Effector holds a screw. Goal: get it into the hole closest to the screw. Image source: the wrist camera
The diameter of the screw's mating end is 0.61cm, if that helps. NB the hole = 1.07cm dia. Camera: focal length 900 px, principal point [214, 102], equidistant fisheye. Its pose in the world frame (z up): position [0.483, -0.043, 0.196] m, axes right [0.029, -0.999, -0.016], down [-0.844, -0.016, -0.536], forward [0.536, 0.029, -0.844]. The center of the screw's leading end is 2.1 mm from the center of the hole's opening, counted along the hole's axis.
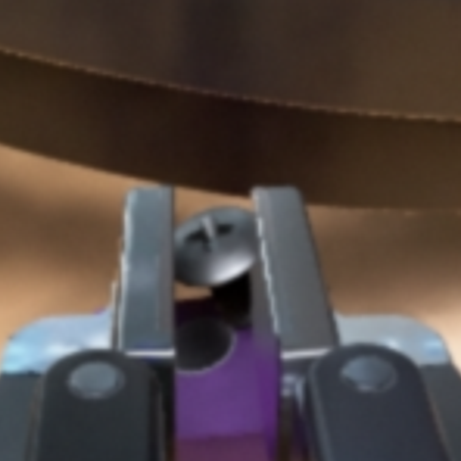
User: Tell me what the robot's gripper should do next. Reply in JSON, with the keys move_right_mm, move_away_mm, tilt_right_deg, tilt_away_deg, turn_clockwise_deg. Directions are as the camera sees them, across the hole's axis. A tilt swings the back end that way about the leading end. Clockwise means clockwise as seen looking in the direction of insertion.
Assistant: {"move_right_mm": -7.9, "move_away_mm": 0.3, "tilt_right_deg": 1, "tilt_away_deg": 5, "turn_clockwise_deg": 0}
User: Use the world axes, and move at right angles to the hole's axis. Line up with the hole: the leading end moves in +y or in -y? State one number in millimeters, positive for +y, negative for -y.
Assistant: 7.4
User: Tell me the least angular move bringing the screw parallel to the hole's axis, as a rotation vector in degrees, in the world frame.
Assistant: [-1, 5, -1]
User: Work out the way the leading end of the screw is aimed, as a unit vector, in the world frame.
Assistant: [-0.34, -0.27, -0.90]
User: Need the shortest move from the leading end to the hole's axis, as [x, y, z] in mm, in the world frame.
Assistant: [-2.8, 7.4, -1.0]
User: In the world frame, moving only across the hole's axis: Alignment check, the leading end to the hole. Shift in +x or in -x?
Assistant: -x
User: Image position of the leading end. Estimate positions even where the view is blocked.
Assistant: [244, 317]
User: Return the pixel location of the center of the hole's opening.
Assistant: [198, 344]
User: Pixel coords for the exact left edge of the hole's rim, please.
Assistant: [165, 358]
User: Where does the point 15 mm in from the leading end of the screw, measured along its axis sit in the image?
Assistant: [216, 250]
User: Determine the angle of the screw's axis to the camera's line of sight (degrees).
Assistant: 42.1°
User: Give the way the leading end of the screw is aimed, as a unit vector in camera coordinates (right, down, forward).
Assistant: [0.28, 0.78, 0.57]
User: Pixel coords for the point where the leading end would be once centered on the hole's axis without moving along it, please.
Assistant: [194, 335]
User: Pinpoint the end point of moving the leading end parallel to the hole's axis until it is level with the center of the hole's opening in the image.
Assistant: [247, 326]
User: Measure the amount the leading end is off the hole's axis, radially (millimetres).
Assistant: 7.9 mm
